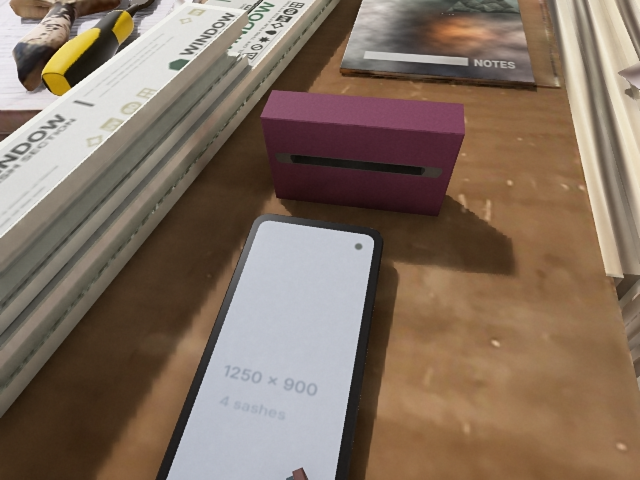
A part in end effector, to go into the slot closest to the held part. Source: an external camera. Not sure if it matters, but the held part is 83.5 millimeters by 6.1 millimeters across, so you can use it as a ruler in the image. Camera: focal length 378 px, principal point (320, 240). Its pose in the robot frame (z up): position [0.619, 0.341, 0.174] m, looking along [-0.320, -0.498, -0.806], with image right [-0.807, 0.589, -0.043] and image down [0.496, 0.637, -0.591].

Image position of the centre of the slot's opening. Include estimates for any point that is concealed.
(355, 164)
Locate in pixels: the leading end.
(319, 222)
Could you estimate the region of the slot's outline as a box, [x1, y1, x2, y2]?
[289, 154, 425, 175]
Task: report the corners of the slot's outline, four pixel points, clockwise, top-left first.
(289, 154), (425, 167), (423, 175), (291, 162)
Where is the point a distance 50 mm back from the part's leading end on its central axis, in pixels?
(300, 293)
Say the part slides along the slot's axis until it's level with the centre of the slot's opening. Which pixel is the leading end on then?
(327, 187)
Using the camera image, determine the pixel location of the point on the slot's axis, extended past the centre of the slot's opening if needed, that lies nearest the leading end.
(348, 200)
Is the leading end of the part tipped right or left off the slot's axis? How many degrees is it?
Right, 1°
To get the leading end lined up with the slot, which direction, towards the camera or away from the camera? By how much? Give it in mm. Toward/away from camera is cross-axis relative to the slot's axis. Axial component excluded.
Towards, 26 mm
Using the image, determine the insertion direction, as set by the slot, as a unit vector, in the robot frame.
[-0.73, -0.68, 0.00]
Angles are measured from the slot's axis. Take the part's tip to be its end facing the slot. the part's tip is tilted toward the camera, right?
yes
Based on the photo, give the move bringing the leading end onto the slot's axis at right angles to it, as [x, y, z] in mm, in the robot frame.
[-12.5, 13.4, 23.2]
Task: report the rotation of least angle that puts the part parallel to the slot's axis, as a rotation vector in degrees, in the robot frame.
[3, -3, 2]
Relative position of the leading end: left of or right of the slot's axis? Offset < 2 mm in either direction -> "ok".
Left
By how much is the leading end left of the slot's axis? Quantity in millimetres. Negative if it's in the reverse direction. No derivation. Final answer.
15
